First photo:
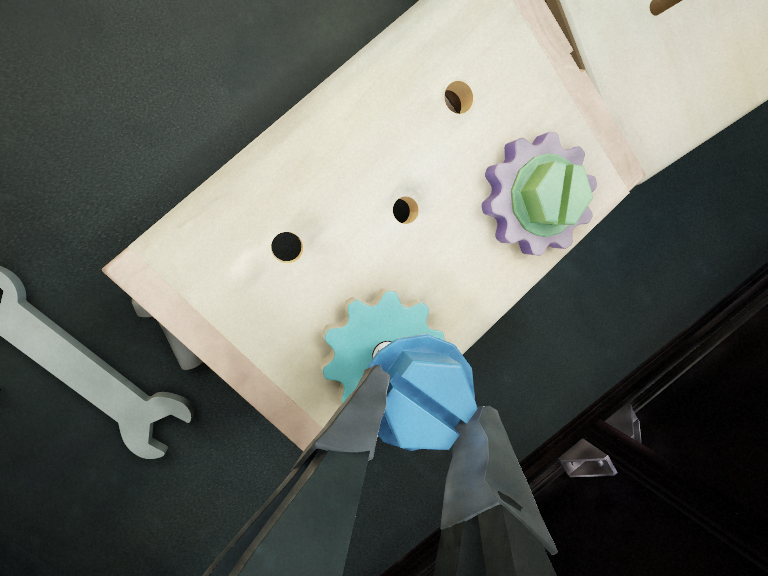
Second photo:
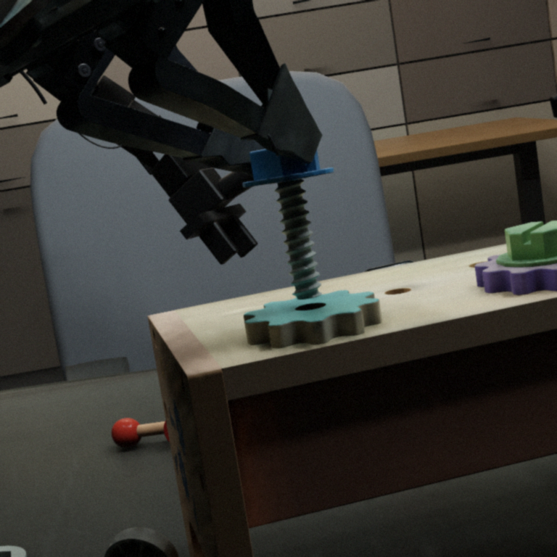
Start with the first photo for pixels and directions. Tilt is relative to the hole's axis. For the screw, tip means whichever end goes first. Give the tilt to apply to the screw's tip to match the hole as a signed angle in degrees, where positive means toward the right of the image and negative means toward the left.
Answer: -3°

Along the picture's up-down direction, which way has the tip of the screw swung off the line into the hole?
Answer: Downward

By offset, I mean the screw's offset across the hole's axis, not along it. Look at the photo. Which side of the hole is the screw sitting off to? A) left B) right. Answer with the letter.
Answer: A

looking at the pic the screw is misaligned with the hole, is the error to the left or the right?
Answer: to the left

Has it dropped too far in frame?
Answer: No

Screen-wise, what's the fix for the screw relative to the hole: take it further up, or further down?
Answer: Take it further down on the screen.

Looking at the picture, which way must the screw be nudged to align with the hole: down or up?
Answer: Down
